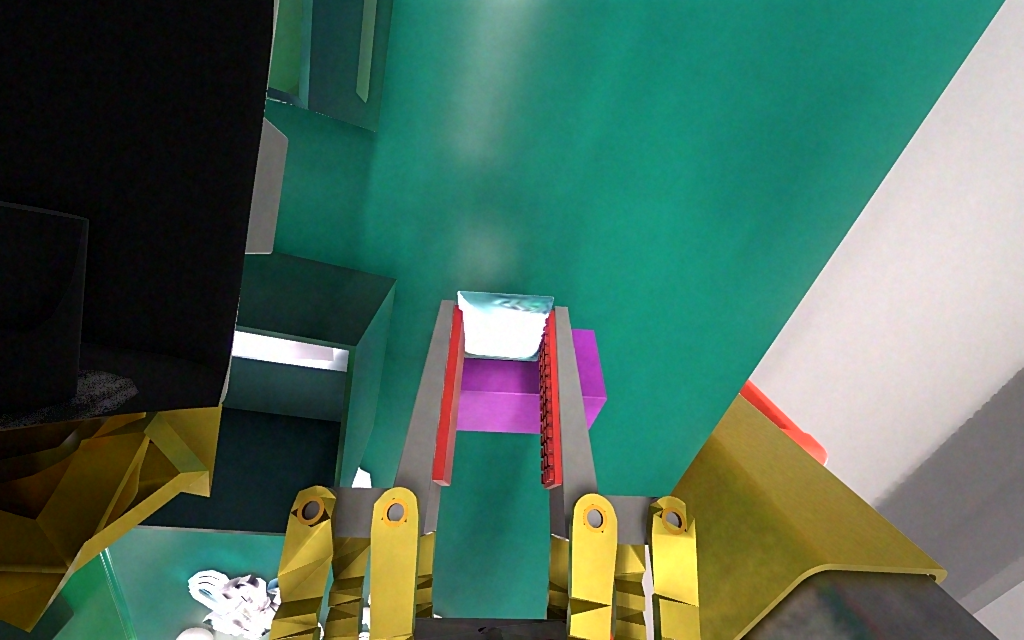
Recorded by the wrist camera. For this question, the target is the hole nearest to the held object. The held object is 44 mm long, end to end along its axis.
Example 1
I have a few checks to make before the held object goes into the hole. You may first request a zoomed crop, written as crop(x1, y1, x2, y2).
crop(400, 250, 580, 430)
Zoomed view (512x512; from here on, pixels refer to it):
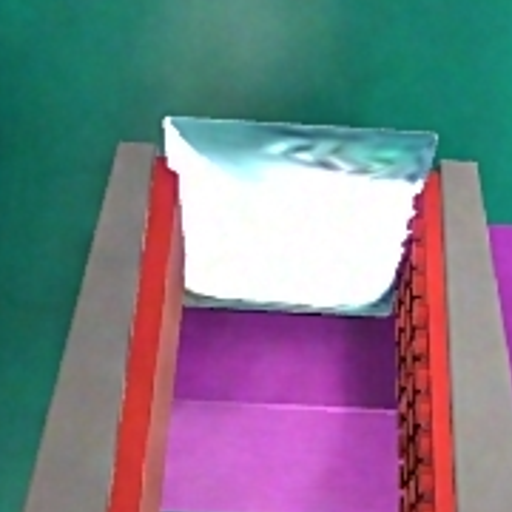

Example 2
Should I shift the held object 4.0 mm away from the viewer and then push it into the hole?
Not yet. Swing the held object's back end 6° away from the viewer, pivoting on its leading end. Then make that move, and push it straight in.

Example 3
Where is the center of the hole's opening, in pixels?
(288, 294)

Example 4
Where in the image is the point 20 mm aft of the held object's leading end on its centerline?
(292, 239)

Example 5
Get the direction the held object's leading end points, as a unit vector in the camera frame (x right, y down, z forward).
[-0.07, 0.58, 0.81]

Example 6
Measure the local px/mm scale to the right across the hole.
6.3

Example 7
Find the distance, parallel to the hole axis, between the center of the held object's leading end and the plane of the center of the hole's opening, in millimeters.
1.6 mm

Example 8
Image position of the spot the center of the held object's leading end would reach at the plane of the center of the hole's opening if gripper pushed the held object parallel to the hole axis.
(286, 315)

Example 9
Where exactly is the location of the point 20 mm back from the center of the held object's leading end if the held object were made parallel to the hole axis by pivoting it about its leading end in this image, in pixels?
(293, 227)

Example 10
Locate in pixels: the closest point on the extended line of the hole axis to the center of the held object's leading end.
(288, 288)

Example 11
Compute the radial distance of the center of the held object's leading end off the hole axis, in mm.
4.0
